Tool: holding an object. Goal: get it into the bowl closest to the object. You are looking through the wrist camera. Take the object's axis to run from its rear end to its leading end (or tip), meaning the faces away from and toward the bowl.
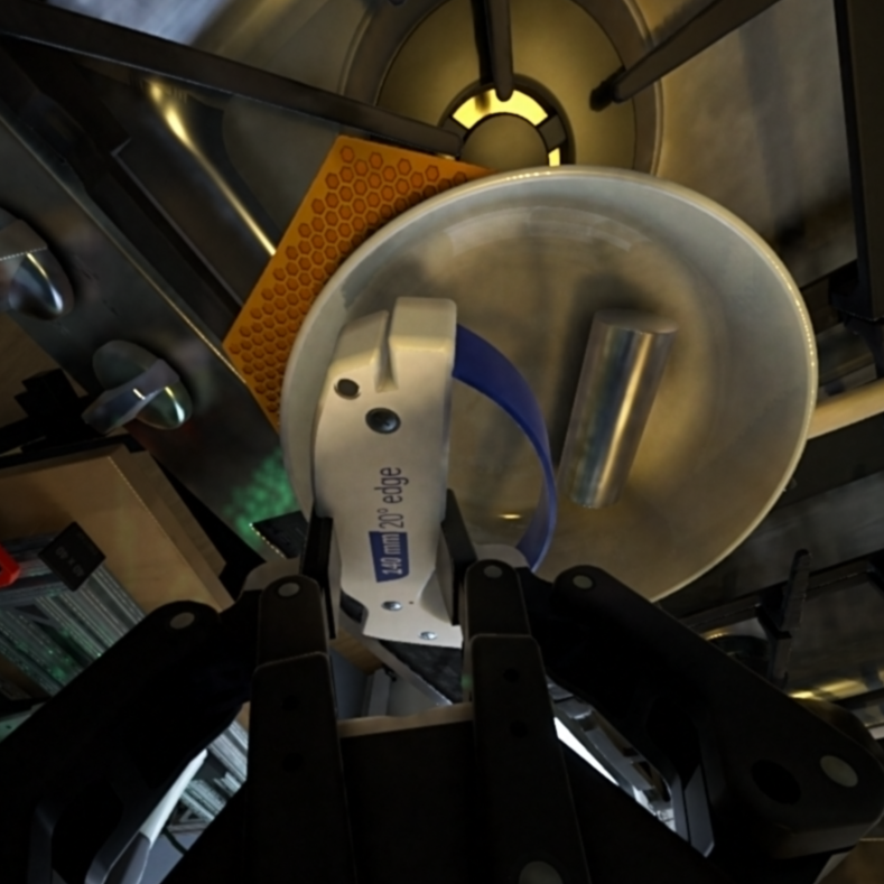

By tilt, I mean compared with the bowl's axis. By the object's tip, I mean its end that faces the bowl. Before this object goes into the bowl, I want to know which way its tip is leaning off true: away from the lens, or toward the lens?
Toward the lens

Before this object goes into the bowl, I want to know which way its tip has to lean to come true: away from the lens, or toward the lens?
Away from the lens

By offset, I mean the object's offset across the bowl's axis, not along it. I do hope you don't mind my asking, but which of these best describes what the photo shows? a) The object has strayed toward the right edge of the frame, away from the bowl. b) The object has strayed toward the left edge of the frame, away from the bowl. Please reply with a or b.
b

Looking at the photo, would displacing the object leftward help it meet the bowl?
No

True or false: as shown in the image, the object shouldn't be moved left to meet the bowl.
True

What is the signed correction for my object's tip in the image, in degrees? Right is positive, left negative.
-2°

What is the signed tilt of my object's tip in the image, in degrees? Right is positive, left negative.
2°

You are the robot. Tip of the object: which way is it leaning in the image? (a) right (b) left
a
